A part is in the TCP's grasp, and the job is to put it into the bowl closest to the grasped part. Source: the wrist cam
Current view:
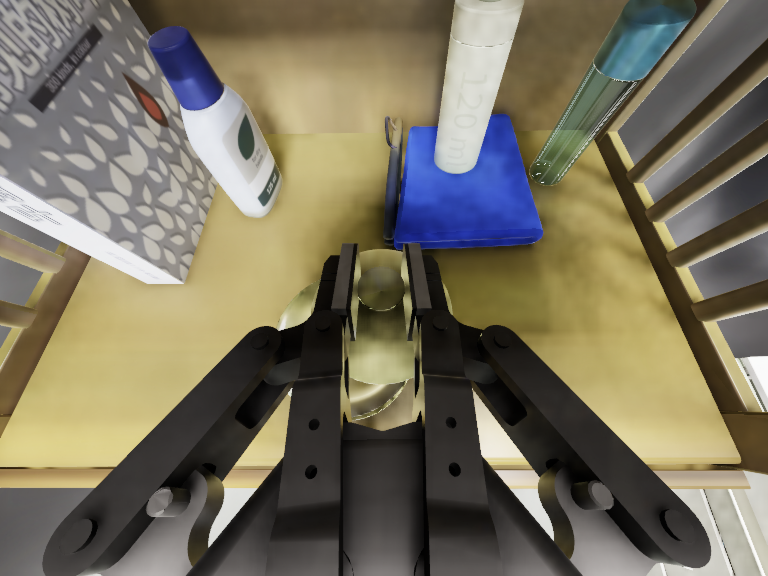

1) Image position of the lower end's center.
(381, 310)

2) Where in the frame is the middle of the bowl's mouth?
(343, 338)

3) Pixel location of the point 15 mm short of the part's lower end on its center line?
(381, 299)

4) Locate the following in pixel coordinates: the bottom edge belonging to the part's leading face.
(381, 384)

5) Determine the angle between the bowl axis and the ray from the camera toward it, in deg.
16

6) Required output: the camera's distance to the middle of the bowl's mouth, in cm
16.9 cm

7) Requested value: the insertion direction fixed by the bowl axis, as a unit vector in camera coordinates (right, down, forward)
[0.01, 0.40, 0.92]

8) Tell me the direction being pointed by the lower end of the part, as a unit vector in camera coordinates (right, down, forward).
[0.00, 0.41, 0.91]

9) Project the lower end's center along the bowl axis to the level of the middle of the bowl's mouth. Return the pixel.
(382, 324)

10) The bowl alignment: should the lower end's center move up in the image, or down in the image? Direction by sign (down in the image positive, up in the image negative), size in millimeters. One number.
+8.3

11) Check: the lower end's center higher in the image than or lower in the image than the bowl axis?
higher

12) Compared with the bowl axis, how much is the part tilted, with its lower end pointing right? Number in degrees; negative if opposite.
-1

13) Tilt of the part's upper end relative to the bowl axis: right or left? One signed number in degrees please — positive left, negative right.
-1

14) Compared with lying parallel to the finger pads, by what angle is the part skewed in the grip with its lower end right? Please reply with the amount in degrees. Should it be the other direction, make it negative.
+1

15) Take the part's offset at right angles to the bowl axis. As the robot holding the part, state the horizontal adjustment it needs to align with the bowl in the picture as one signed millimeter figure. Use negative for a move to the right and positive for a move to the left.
+24.2 mm

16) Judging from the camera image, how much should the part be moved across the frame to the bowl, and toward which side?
24.2 mm toward the left
